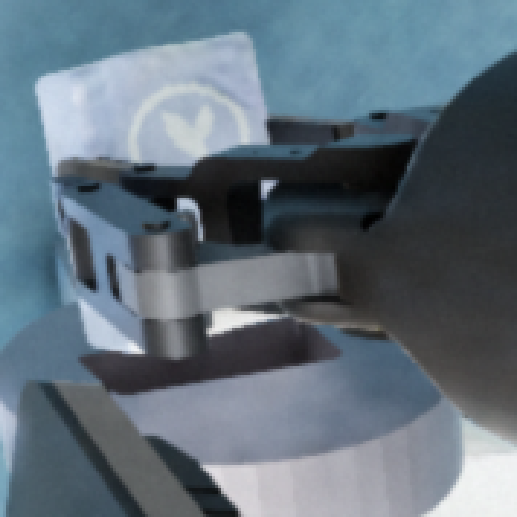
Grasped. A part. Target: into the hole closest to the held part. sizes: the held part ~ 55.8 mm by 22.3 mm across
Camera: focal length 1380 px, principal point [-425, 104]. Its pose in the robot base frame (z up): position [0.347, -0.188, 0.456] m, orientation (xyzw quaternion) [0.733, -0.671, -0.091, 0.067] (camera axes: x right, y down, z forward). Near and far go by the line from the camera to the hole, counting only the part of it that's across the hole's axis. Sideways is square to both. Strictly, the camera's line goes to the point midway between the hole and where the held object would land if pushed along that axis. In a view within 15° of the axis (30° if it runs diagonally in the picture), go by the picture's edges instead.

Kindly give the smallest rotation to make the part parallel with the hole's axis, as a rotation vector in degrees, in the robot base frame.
[5, -15, -1]
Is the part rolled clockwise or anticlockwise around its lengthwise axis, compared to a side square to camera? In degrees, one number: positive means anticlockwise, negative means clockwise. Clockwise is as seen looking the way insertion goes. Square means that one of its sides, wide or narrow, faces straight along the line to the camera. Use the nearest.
31
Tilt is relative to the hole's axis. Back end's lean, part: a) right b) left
b
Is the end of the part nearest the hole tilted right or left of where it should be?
right
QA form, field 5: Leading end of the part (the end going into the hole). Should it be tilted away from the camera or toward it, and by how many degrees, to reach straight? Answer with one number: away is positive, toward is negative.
15°
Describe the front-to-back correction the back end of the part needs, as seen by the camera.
Leaning toward the camera
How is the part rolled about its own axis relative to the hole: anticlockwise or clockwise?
Anticlockwise
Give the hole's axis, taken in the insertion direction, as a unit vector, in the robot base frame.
[-0.95, -0.30, 0.00]
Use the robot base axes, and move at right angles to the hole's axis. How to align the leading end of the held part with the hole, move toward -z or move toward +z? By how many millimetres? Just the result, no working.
0.4 mm -z
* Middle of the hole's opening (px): [207, 356]
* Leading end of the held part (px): [205, 332]
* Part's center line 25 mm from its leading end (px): [182, 239]
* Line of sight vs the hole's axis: 65°
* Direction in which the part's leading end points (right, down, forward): [0.21, 0.98, -0.07]
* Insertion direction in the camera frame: [0.22, 0.95, 0.21]
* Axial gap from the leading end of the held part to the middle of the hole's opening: 7.3 mm
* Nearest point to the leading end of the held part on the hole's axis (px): [204, 331]
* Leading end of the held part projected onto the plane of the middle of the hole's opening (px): [208, 357]
